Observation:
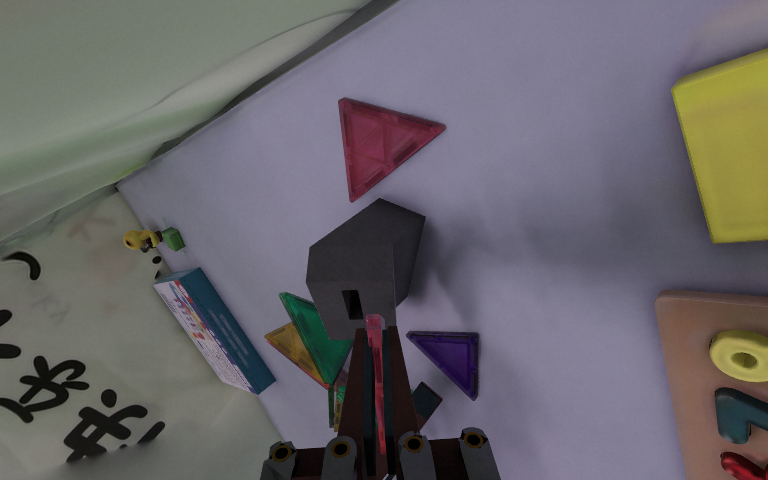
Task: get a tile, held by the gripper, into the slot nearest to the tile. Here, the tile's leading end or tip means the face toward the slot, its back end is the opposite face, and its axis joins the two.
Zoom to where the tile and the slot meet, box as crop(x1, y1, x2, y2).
crop(270, 210, 500, 440)
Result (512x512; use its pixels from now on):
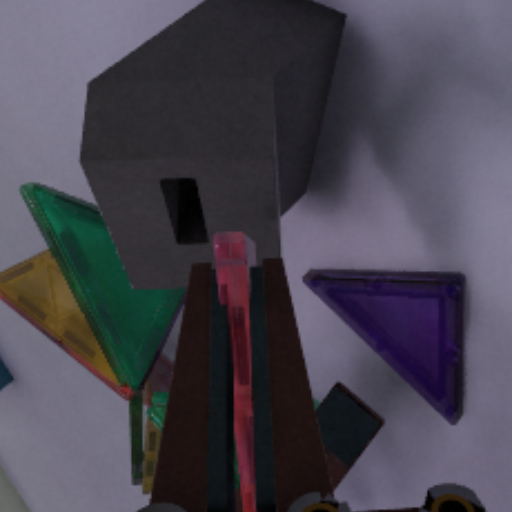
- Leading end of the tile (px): (243, 243)
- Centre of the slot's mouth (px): (185, 213)
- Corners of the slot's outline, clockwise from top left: (158, 179), (195, 177), (209, 243), (177, 244)
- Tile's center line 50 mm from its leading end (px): (246, 404)
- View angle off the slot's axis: 64 degrees
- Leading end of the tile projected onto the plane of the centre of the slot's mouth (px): (243, 209)
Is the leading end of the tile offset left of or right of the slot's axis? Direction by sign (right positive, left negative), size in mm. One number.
15.5
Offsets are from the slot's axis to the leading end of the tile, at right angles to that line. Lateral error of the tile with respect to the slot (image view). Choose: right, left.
Right
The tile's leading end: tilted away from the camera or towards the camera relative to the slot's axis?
Away
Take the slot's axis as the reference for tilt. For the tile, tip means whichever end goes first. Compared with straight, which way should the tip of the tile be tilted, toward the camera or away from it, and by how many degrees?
Toward the camera, 23°
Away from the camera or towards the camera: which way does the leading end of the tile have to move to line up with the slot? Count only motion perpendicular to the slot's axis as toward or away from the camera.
Away
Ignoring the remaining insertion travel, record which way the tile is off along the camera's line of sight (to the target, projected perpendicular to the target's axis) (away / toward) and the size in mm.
Toward, 2.9 mm
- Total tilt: 23 degrees
